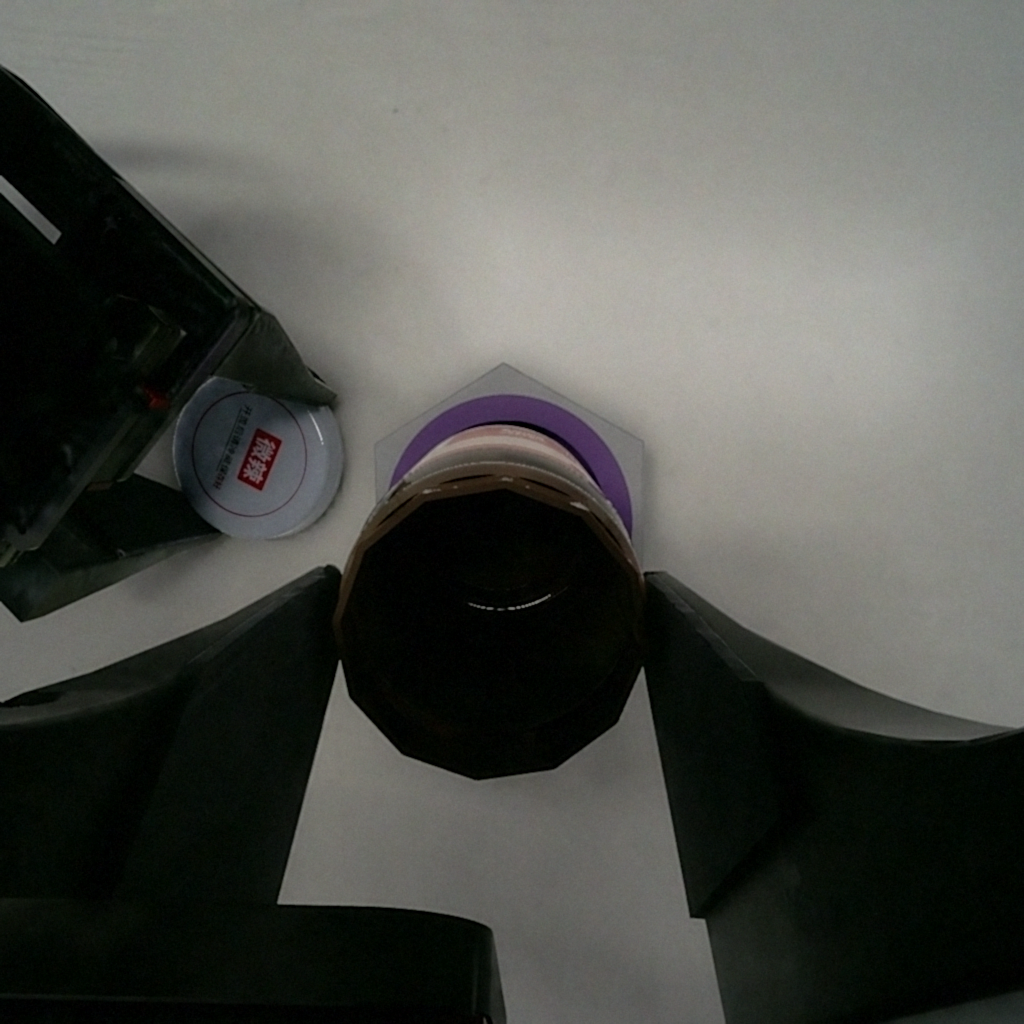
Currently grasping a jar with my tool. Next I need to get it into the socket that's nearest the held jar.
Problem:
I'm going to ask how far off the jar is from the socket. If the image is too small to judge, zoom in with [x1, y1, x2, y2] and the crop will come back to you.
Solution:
[160, 140, 730, 710]
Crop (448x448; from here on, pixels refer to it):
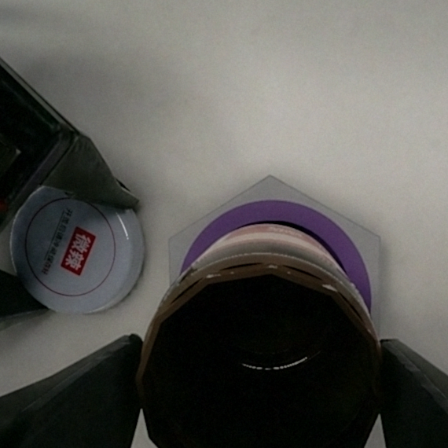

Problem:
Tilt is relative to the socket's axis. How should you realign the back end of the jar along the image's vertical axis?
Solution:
Tilt it up

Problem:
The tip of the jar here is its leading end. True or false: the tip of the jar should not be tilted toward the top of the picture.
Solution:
True

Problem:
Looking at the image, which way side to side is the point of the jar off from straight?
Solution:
Left

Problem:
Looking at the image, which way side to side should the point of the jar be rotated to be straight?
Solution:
Right

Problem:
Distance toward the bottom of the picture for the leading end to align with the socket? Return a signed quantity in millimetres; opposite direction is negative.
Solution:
0
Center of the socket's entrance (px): (271, 299)
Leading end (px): (266, 302)
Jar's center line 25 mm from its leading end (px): (265, 317)
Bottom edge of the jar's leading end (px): (267, 373)
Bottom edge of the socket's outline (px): (271, 377)
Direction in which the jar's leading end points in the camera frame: [0.00, -0.19, 0.98]
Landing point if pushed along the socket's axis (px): (272, 299)
